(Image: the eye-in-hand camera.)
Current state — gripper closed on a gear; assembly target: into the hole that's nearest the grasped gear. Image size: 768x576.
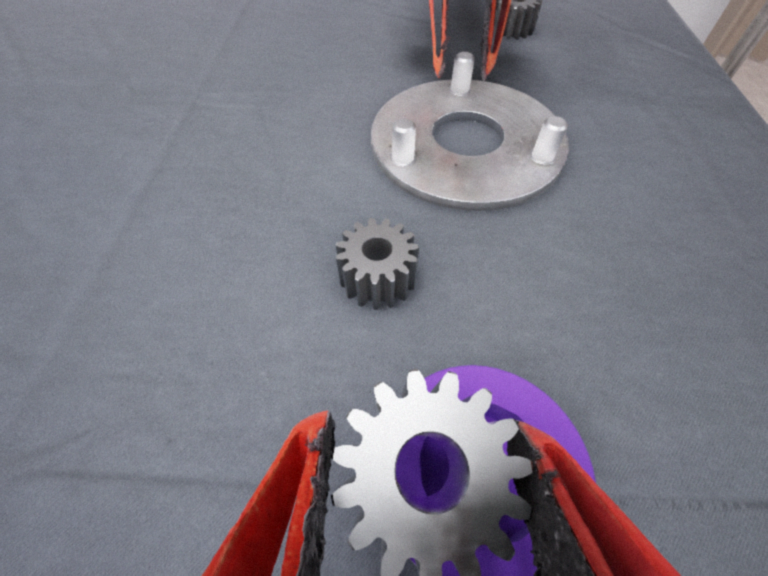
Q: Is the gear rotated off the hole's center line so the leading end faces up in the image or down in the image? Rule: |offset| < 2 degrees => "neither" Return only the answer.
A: up
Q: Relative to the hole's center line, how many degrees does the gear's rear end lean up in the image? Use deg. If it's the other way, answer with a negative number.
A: -11
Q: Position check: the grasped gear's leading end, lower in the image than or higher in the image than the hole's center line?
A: lower
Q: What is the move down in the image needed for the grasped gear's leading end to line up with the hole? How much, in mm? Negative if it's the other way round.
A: -3
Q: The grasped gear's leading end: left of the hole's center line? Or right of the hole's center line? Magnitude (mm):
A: left, 23 mm
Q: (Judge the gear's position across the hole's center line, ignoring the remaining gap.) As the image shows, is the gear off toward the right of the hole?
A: No
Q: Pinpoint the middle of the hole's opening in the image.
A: [485, 467]
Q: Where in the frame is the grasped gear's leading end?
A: [421, 465]
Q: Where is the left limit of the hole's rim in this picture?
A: [419, 467]
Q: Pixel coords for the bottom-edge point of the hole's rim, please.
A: [495, 545]
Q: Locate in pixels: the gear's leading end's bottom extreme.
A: [424, 559]
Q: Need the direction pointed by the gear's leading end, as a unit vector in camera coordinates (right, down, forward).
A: [0.00, 0.38, 0.93]
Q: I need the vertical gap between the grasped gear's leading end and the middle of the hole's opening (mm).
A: 26 mm
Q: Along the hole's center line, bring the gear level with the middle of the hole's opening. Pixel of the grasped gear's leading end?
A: [415, 478]
